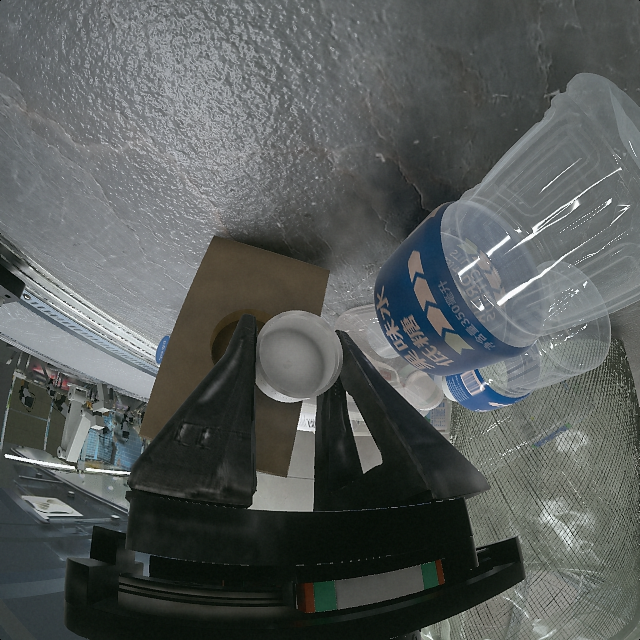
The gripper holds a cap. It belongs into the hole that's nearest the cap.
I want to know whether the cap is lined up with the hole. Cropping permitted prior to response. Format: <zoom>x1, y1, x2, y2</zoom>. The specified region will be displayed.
<zoom>200, 240, 420, 460</zoom>
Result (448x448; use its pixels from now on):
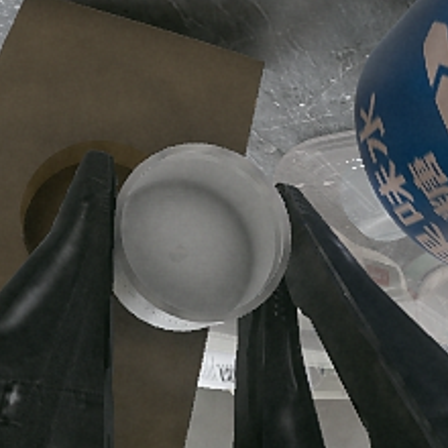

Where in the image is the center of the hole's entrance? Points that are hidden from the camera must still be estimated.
[102, 216]

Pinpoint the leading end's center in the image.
[178, 254]

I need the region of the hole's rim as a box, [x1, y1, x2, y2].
[19, 140, 184, 298]

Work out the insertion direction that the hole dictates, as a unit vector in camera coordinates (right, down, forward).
[-0.27, 0.38, 0.88]

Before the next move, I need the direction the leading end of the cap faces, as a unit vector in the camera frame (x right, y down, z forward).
[-0.31, 0.33, 0.89]

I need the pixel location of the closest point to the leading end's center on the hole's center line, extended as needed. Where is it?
[107, 194]

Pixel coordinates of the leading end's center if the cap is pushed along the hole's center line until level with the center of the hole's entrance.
[166, 271]

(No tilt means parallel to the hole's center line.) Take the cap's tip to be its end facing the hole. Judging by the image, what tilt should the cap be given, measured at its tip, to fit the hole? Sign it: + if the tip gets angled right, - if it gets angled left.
3°

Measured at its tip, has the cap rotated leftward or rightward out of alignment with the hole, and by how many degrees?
Leftward, 3°

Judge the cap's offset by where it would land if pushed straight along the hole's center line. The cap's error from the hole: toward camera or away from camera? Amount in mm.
Toward camera, 5.6 mm.

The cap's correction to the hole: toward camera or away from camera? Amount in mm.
Away from camera, 5.6 mm.
